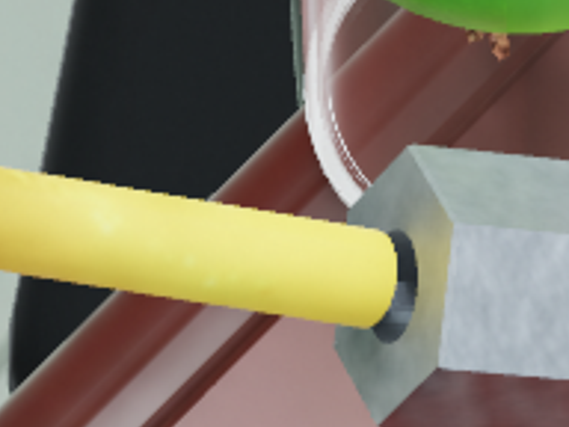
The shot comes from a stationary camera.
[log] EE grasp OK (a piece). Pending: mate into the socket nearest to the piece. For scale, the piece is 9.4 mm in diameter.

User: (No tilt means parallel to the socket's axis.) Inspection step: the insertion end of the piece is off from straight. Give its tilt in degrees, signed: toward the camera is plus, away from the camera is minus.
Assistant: -8°
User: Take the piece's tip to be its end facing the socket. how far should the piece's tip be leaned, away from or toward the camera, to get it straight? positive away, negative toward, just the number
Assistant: -8°
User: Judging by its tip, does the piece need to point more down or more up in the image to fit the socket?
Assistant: up
